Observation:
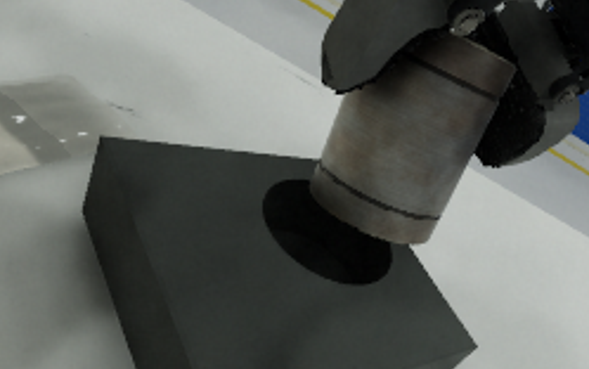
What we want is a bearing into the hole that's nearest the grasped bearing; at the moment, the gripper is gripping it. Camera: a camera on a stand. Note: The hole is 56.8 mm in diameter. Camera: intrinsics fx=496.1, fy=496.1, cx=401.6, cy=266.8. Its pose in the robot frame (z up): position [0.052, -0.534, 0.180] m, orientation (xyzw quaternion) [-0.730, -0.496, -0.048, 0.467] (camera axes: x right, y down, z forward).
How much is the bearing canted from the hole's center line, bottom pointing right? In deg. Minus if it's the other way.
11

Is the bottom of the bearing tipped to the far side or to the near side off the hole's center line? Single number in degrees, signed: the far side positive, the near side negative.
-13

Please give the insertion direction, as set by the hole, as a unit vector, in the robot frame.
[0.00, 0.00, -1.00]

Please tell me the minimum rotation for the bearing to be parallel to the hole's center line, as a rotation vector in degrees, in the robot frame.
[3, 16, 0]

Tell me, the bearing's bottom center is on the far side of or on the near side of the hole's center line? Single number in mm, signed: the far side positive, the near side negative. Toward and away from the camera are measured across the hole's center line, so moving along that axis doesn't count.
6.6

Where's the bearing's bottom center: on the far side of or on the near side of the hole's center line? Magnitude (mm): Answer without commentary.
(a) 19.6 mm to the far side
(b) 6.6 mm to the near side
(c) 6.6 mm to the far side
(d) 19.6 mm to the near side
c
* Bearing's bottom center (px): (370, 211)
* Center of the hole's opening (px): (331, 229)
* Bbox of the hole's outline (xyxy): [262, 179, 392, 285]
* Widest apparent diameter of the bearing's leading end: 132 px
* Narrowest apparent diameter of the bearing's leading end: 41 px
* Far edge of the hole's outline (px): (353, 199)
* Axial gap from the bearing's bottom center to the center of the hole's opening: 13.5 mm
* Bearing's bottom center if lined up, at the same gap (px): (347, 205)
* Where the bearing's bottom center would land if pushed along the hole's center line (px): (354, 233)
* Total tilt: 17 degrees
